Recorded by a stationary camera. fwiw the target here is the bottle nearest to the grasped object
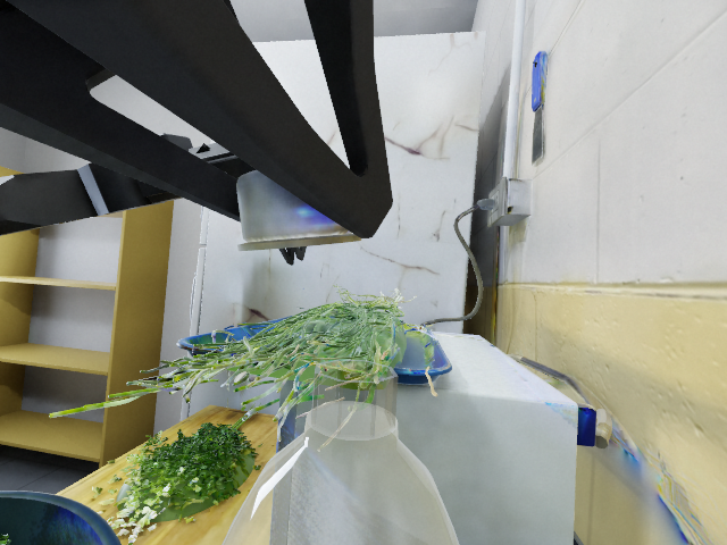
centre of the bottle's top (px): [355, 369]
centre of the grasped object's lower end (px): [302, 245]
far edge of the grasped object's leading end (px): [306, 244]
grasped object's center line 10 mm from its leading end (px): [298, 208]
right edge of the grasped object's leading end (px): [361, 240]
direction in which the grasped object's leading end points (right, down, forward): [0.08, 0.99, 0.12]
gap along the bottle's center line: 35 mm
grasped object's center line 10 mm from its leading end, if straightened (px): [304, 209]
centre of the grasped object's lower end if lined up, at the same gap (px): [363, 252]
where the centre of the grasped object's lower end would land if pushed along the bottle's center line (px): [292, 375]
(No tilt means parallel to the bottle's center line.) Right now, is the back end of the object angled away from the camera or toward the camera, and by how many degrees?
Toward the camera, 8 degrees
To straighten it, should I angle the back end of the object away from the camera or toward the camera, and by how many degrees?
Away from the camera, 8 degrees
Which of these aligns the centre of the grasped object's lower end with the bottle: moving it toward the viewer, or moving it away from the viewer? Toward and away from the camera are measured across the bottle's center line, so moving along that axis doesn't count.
away
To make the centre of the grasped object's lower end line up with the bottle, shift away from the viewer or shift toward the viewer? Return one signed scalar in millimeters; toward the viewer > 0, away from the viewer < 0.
-8
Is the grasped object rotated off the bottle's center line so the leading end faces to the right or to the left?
right
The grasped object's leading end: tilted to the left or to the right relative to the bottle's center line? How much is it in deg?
right, 9°
